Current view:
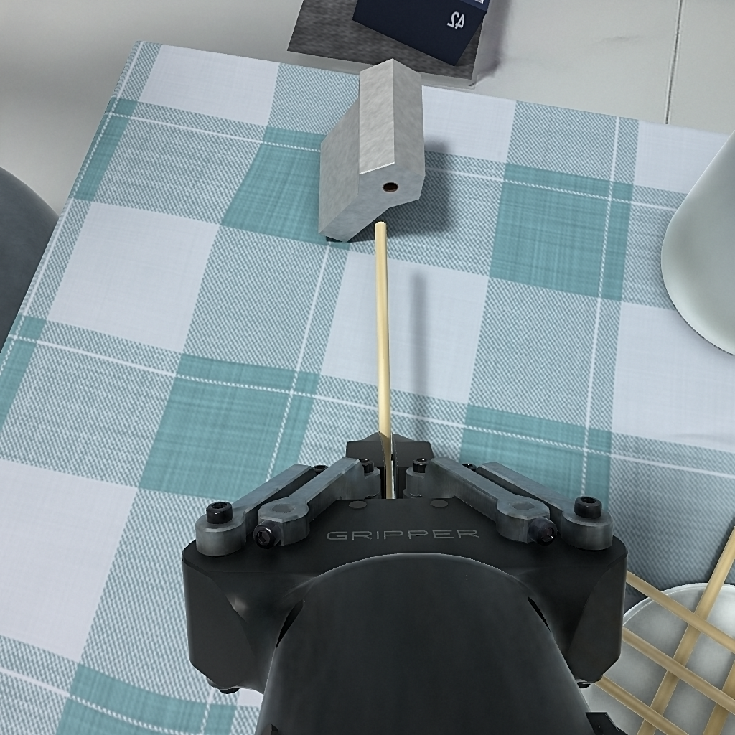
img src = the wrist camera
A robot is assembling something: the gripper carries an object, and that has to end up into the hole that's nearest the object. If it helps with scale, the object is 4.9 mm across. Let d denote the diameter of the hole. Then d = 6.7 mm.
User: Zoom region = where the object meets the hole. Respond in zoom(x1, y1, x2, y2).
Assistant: zoom(330, 130, 470, 270)
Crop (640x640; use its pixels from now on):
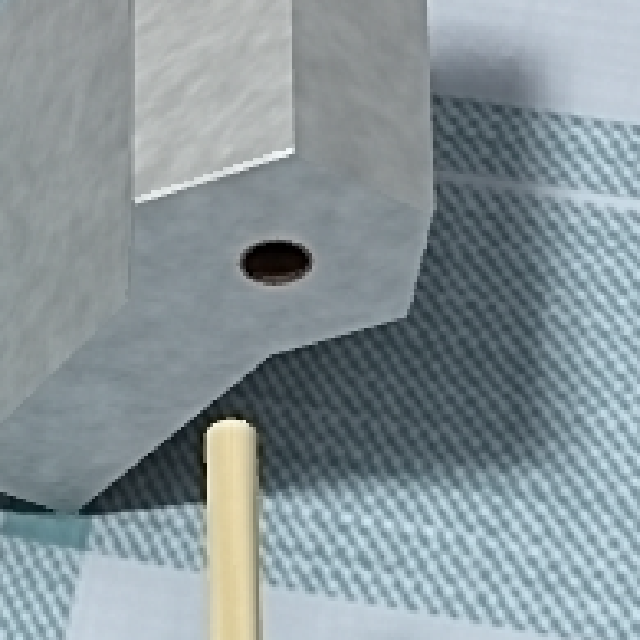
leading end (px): (231, 428)
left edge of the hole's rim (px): (243, 263)
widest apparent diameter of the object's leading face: 51 px
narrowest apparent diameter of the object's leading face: 24 px
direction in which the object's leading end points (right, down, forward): [-0.01, -0.97, 0.23]
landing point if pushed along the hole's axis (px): (228, 213)
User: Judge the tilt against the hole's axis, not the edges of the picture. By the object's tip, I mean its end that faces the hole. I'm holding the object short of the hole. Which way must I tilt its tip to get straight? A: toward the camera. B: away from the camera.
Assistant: B
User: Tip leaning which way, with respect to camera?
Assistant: Toward the camera.
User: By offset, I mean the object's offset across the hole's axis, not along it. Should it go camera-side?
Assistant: No.
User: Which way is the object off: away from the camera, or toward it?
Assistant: toward
